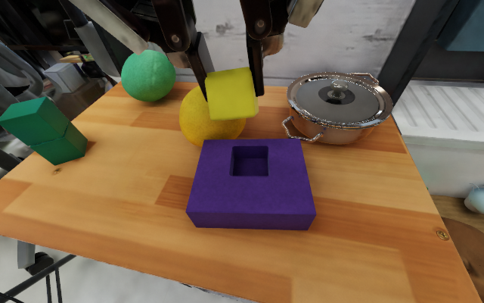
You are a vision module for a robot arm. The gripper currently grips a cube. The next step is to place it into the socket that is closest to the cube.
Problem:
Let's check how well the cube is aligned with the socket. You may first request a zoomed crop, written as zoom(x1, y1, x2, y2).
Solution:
zoom(170, 30, 360, 220)
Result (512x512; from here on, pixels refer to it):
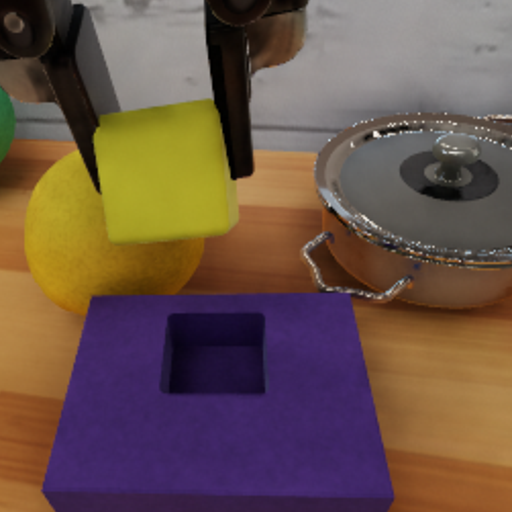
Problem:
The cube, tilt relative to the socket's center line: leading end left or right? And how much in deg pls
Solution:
Right, 2°
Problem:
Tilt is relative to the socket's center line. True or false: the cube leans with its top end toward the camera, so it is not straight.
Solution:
False
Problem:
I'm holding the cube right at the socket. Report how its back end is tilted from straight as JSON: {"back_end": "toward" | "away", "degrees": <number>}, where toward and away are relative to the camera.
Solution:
{"back_end": "away", "degrees": 33}
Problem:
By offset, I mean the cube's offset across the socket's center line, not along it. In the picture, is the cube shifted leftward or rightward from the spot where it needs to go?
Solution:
It's shifted leftward.
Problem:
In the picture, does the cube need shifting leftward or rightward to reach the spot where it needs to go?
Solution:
It needs shifting rightward.
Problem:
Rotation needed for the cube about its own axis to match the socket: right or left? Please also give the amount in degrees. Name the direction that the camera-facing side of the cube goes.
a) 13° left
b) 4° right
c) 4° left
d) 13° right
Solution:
b
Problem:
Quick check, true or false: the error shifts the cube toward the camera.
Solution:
False
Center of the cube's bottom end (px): x=179, y=235
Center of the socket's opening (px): x=214, y=350
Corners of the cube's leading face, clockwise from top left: x=108, y=247, x=141, y=234, x=240, y=224, x=228, y=235
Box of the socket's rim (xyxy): [158, 312, 269, 394]
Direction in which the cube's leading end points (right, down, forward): [0.11, 0.96, 0.26]
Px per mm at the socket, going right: 3.4
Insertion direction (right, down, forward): [0.07, 0.66, 0.75]
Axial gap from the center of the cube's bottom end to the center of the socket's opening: 34.0 mm
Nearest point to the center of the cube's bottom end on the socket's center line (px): x=209, y=262
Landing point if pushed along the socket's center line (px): x=189, y=323
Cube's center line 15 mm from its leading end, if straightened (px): x=174, y=184
